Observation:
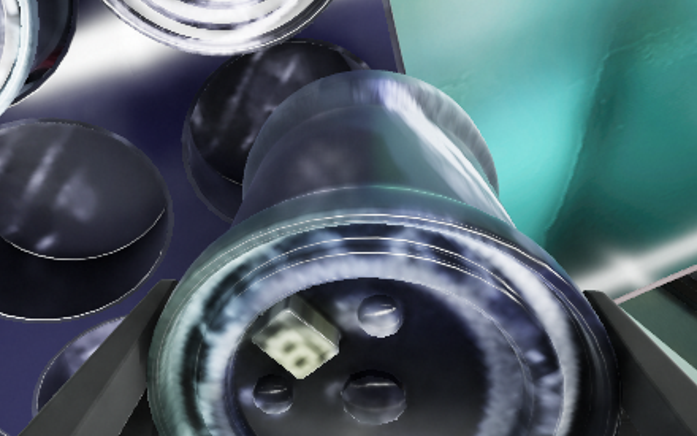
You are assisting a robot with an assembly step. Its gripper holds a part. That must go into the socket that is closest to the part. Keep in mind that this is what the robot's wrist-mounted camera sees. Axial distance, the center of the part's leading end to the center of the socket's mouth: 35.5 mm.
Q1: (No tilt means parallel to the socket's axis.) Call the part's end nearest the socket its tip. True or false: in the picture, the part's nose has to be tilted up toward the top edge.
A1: False
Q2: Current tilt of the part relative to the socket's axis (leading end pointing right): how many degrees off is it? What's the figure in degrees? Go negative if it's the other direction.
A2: 19
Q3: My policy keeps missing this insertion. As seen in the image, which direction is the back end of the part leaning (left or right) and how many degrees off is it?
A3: Left, 19 degrees
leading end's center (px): (367, 182)
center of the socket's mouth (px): (293, 140)
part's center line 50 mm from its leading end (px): (371, 307)
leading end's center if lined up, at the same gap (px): (316, 185)
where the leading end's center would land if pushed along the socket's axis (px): (334, 139)
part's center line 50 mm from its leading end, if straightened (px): (452, 295)
